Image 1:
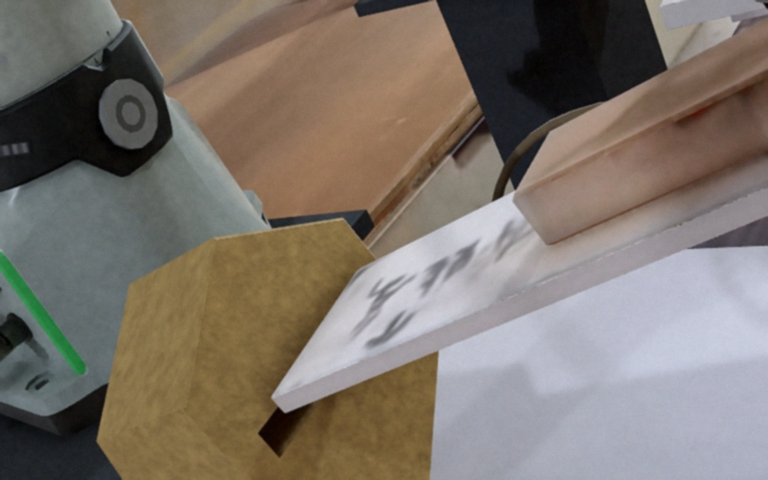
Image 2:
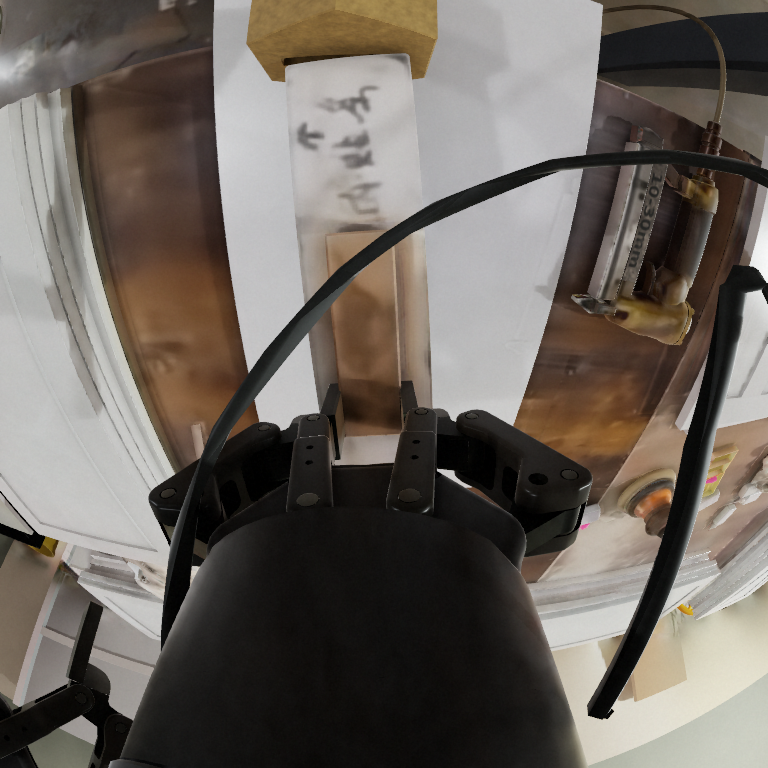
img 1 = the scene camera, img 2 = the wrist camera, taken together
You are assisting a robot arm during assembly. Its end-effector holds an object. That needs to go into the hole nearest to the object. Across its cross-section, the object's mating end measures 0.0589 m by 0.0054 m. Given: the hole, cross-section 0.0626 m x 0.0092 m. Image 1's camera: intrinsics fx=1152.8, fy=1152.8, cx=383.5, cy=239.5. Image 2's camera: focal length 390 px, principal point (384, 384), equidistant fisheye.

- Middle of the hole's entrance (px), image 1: (326, 368)
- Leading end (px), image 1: (321, 337)
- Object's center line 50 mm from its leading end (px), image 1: (450, 279)
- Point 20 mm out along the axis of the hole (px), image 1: (371, 351)
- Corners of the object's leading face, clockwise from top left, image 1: (357, 269), (368, 283), (280, 414), (267, 399)
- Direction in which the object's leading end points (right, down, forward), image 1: [-0.69, 0.35, 0.64]
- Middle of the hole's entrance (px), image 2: (343, 58)
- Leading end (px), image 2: (347, 58)
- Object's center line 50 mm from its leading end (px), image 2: (353, 151)
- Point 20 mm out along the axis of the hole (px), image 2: (342, 91)
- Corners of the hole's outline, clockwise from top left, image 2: (279, 58), (408, 55), (406, 62), (283, 65)
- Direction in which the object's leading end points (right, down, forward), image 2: [-0.06, -0.93, -0.36]
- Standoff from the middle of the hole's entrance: 4.7 mm
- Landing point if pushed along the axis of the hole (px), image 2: (347, 51)
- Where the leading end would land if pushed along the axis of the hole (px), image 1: (311, 341)

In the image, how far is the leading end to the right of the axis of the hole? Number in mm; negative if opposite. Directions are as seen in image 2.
1.5

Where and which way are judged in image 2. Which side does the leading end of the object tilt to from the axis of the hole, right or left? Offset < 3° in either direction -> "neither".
Left

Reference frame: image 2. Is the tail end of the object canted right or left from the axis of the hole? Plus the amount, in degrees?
Right, 4.8°

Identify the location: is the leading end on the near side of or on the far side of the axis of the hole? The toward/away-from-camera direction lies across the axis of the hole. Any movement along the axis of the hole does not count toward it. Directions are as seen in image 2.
Near side

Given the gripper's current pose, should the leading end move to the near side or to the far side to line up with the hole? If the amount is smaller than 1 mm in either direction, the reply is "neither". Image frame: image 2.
Far side

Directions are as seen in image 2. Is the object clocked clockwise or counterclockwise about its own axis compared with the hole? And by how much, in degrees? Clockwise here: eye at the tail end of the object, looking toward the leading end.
Counterclockwise, 1.0°

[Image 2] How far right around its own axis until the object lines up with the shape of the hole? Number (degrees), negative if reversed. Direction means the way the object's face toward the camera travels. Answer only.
1.0
